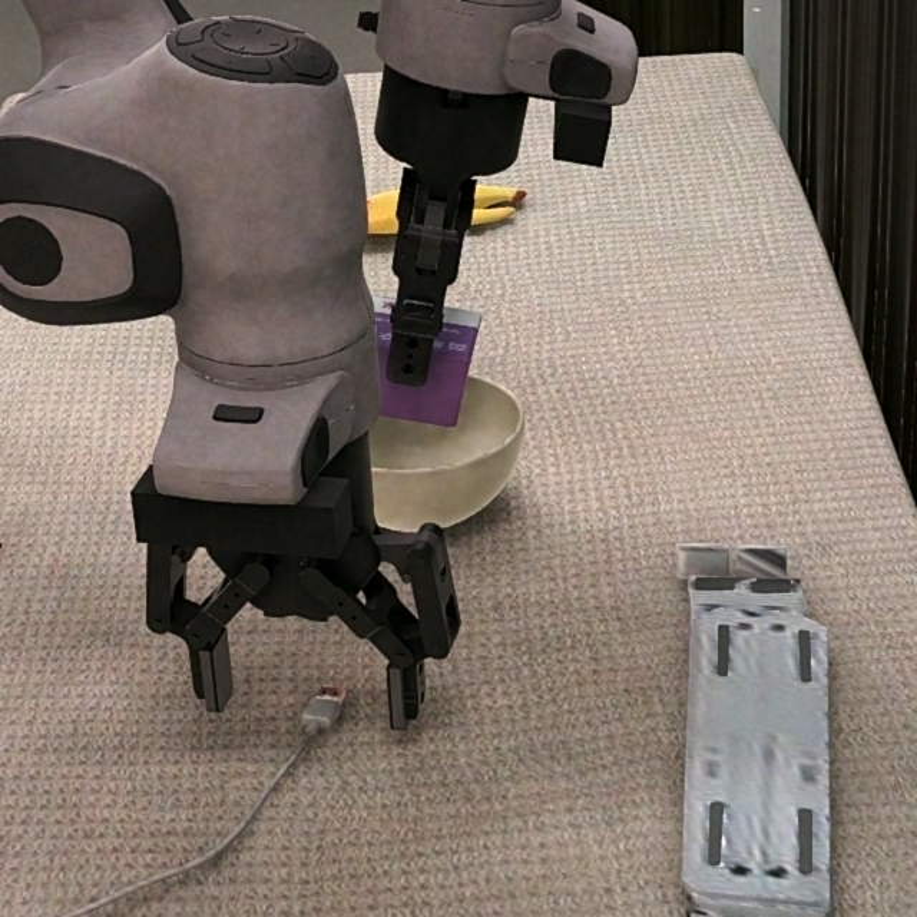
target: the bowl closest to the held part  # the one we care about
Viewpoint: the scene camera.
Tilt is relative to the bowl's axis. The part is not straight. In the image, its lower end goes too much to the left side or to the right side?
left
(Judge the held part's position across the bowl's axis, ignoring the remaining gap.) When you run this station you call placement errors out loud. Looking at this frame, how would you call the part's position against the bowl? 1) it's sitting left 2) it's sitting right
1
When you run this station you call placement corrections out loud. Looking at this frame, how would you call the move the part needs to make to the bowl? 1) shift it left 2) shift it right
2
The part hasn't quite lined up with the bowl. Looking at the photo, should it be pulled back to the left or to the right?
It should be pulled back to the right.
